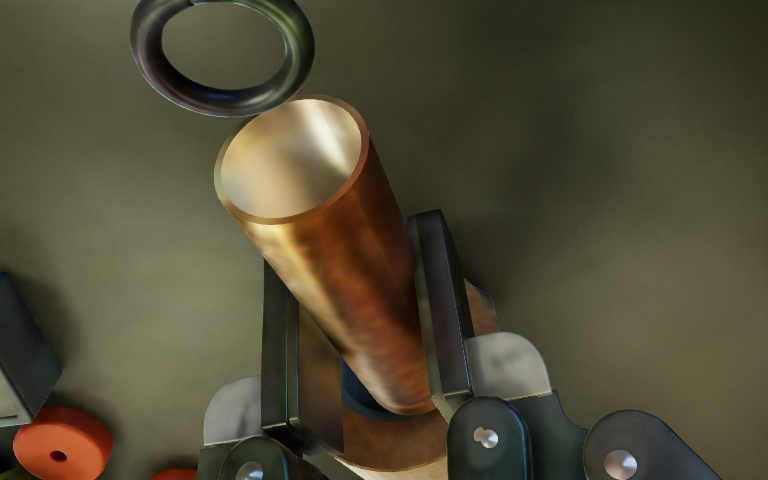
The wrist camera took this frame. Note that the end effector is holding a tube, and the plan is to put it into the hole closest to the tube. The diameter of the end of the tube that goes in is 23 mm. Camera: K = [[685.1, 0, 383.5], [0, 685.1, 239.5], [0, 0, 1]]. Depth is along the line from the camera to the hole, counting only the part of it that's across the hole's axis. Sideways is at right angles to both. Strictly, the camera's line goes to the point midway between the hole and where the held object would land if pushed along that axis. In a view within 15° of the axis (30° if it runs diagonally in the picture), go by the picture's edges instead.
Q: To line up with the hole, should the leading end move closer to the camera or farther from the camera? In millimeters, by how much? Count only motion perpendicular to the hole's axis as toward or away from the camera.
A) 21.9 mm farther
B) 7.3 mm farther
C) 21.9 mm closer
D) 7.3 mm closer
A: B
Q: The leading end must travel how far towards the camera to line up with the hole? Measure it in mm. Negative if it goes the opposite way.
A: -7.3
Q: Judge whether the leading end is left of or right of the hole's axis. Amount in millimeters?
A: 2.9 mm right
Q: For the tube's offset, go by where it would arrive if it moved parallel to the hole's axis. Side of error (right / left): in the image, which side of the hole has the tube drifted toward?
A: Right
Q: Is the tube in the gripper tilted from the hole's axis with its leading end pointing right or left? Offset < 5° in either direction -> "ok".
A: ok
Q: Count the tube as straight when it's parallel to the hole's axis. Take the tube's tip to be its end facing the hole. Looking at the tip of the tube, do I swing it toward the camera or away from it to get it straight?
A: Away
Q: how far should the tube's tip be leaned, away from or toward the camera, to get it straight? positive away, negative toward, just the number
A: +4°
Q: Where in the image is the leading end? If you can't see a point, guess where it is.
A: (412, 368)
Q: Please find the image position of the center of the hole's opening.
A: (391, 356)
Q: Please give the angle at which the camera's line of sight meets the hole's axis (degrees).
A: 22
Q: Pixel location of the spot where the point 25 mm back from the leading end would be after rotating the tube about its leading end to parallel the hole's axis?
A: (392, 332)
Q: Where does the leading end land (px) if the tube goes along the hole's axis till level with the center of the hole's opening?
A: (415, 374)
